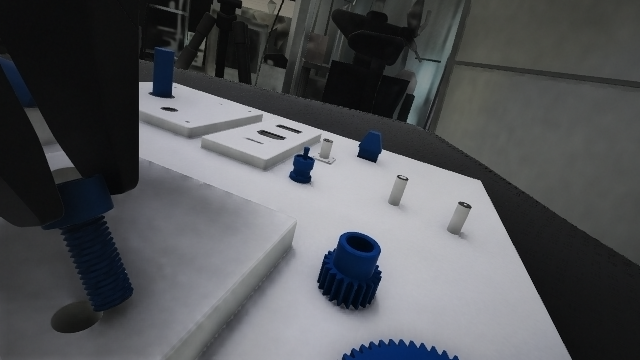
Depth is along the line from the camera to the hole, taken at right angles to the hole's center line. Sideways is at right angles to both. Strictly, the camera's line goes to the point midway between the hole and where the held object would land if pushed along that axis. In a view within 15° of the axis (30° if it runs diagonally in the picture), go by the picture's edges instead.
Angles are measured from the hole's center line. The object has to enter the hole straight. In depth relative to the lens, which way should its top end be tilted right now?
Toward the lens

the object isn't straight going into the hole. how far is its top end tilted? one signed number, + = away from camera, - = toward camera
+23°

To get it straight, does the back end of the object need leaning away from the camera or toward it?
Toward the camera

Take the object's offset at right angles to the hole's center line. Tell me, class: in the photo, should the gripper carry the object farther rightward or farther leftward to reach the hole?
It should carry it farther leftward.

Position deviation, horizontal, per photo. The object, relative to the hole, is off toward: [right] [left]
Right

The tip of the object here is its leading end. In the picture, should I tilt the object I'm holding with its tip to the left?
Yes

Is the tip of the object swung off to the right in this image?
Yes.

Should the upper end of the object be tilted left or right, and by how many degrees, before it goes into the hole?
Right, 17 degrees
